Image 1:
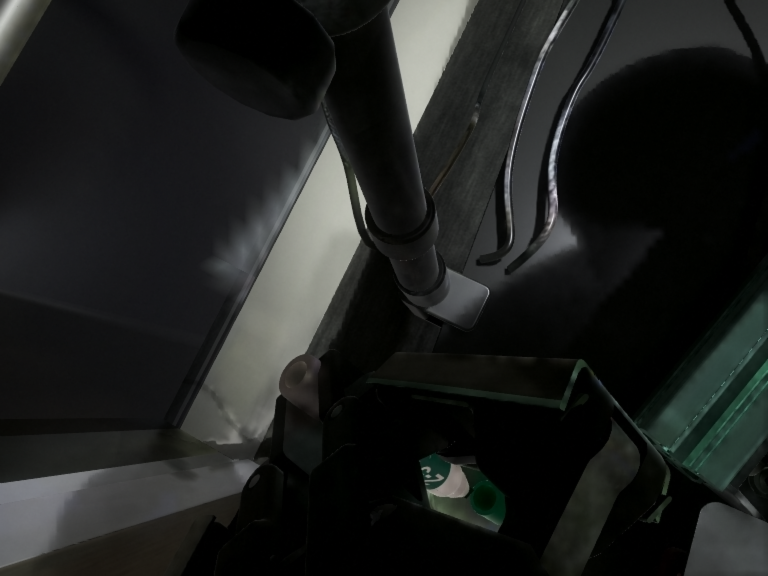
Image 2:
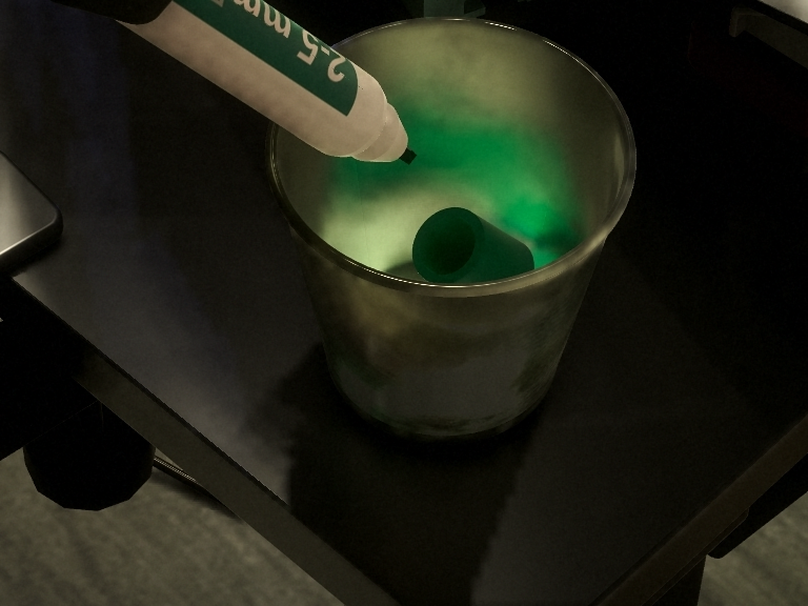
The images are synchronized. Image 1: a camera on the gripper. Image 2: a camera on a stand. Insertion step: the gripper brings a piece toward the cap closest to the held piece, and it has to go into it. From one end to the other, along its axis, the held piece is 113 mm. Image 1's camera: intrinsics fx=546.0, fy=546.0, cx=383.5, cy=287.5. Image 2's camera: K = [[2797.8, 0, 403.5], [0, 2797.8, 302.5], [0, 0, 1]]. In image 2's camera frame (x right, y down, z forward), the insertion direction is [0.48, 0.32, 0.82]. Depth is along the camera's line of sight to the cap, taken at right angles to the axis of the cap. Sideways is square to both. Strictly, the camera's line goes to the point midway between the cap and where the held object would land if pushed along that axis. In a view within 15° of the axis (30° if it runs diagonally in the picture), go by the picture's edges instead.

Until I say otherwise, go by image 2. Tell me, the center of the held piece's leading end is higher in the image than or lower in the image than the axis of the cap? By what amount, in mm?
Higher, 10 mm

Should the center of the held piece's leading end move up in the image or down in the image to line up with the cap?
Down

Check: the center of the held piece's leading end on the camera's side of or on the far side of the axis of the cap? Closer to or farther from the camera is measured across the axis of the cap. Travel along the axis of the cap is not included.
Camera's side

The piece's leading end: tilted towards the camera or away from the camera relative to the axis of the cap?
Towards

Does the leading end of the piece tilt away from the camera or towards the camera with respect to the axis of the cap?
Towards
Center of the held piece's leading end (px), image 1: (470, 492)
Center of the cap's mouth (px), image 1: (484, 497)
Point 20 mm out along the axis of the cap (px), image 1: (464, 486)
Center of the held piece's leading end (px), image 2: (409, 155)
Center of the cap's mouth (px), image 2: (447, 245)
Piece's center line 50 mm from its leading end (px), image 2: (255, 52)
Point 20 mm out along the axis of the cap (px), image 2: (398, 210)
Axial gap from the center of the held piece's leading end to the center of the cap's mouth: 29 mm
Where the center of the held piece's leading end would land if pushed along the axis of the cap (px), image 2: (479, 208)
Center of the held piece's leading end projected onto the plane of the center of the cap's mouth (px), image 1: (500, 508)
